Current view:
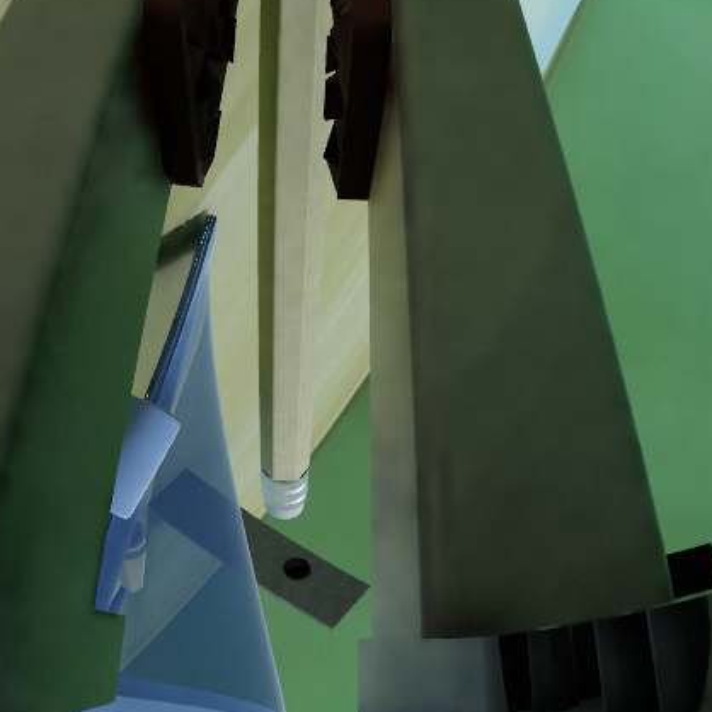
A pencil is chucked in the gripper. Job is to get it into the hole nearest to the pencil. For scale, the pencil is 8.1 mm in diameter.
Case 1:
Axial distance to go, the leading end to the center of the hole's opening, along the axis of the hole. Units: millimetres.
Unclear from nearly end-on: probably 125 to 156 mm. A look from the side would help.

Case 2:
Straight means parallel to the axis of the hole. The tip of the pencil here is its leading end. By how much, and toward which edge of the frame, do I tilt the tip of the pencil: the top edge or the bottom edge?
15.7° toward the top edge

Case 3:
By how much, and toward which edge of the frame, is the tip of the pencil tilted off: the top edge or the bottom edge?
15.7° toward the bottom edge
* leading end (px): (284, 505)
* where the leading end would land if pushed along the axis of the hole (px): (295, 570)

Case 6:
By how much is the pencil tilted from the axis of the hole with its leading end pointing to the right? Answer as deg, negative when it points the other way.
-1.3
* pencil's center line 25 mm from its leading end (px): (285, 446)
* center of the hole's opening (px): (296, 568)
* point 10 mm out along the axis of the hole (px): (296, 565)
